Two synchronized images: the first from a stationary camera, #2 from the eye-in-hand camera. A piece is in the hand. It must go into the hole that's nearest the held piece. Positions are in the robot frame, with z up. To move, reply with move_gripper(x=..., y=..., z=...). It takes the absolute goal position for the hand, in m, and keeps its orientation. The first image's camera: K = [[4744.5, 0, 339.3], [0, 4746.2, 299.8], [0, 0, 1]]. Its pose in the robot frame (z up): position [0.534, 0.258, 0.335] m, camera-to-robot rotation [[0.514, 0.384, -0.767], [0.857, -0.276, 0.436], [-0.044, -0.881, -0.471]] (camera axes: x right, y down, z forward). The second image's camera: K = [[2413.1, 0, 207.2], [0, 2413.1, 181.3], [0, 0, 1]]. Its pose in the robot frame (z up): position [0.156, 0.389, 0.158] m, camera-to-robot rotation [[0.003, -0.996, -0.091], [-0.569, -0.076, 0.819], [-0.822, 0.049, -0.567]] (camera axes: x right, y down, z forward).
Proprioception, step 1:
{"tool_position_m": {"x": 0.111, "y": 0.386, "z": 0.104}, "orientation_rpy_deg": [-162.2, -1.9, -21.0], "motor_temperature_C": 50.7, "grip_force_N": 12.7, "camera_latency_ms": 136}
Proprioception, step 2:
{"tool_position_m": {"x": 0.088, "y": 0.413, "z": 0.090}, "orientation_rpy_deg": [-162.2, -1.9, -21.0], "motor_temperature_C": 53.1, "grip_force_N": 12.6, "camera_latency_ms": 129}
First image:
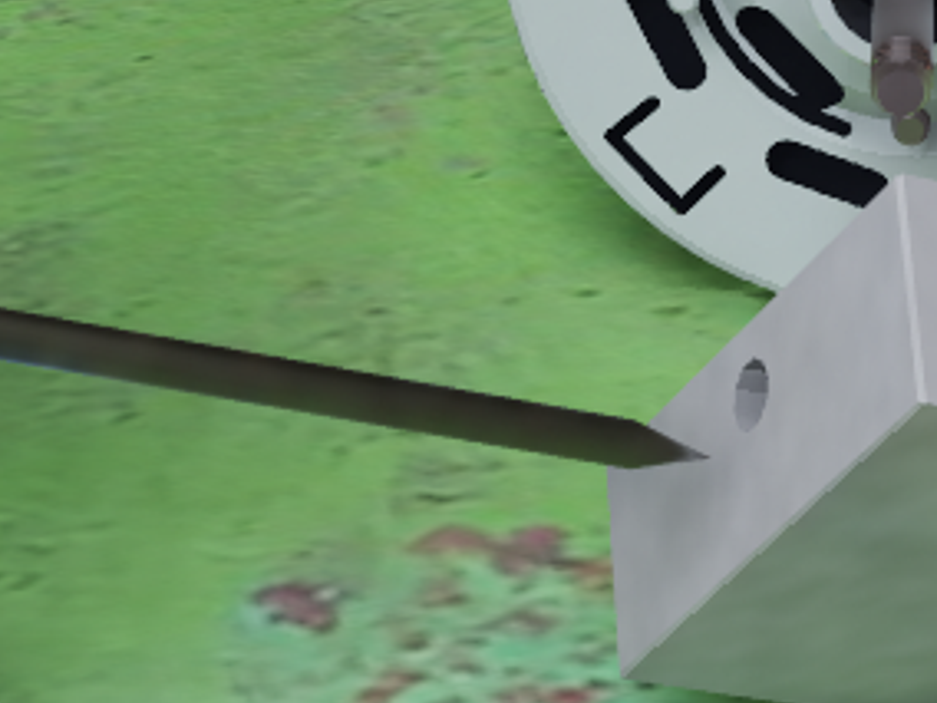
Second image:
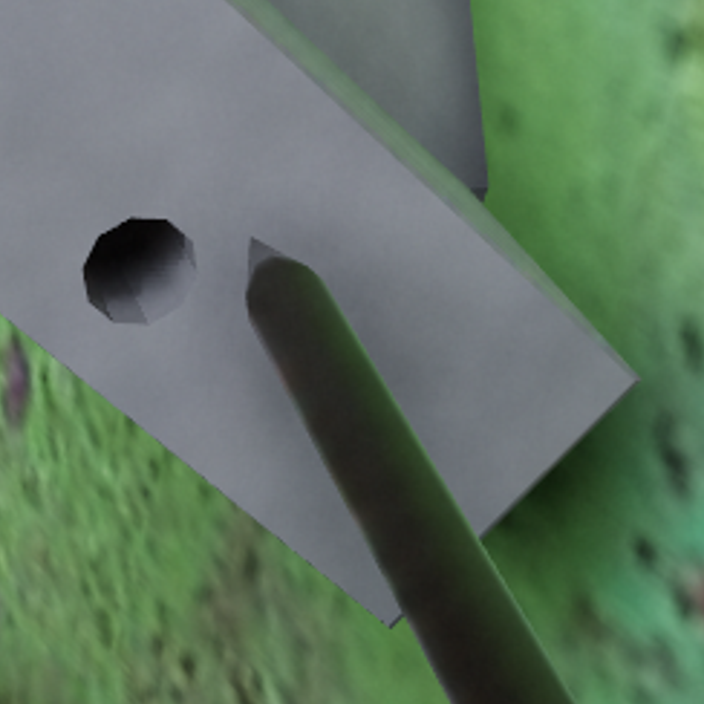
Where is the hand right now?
{"x": 0.088, "y": 0.413, "z": 0.090}

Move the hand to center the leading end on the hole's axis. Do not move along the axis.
move_gripper(x=0.084, y=0.417, z=0.096)

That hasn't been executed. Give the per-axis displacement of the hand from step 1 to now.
{"x": -0.023, "y": 0.027, "z": -0.014}

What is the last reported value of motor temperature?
53.1 C

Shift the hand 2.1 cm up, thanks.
move_gripper(x=0.088, y=0.413, z=0.111)
